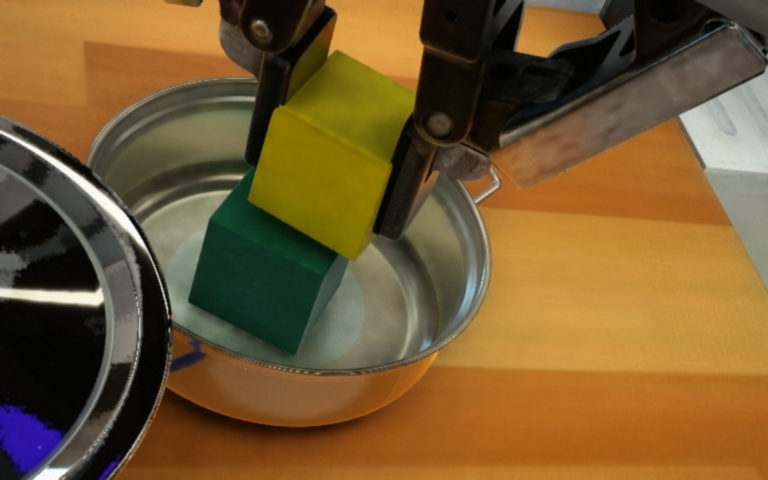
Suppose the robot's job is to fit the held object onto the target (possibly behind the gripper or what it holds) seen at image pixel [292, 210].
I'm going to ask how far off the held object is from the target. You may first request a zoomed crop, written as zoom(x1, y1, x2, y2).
zoom(120, 20, 490, 390)
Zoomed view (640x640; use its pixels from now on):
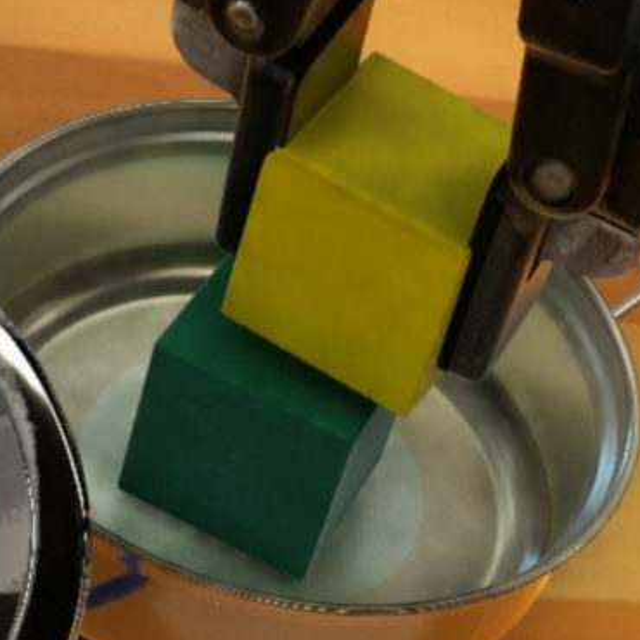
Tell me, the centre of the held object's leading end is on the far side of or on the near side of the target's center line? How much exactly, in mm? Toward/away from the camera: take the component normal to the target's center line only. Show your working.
Leading end at (361, 313), target at (298, 330)
Gap along the axis ≈ 3.6 mm
Pushed straight on, it lands at (355, 331)
Its miss has a component of 16.9 px to the far side
Scale that way ≈ 4.82 px/mm
Offset = 16.9 / 4.82 = 3.5 mm
Answer: Far side, 3.5 mm
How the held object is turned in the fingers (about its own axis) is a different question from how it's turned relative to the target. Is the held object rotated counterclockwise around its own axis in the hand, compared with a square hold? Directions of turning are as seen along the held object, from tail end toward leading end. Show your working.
Across its leading end, its midline runs from (272, 262) to (452, 364)
Square in the fingers, that would run from (269, 264) to (454, 361)
So it's rolled about 3° clockwise
Answer: No
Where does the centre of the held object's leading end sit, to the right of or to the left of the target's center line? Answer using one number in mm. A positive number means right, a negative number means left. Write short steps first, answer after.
Leading end at (361, 313), target at (298, 330)
Gap along the axis ≈ 3.6 mm
Pushed straight on, it lands at (355, 331)
Its miss has a component of 54.2 px right
Scale that way ≈ 7.3 px/mm
Offset = 54.2 / 7.3 = 7.4 mm
Answer: 7.4
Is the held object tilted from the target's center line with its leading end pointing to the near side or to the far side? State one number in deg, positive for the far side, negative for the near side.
0
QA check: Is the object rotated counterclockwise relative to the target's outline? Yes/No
No
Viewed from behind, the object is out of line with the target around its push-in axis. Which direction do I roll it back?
Counterclockwise
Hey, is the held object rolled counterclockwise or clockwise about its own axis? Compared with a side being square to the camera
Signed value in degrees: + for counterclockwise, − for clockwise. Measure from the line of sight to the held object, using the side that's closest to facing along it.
-16
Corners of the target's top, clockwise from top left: (246, 226), (435, 318), (354, 443), (152, 342)
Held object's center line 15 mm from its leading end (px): (390, 231)
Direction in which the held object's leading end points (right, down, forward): [-0.28, 0.70, 0.66]
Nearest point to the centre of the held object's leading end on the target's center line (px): (304, 311)
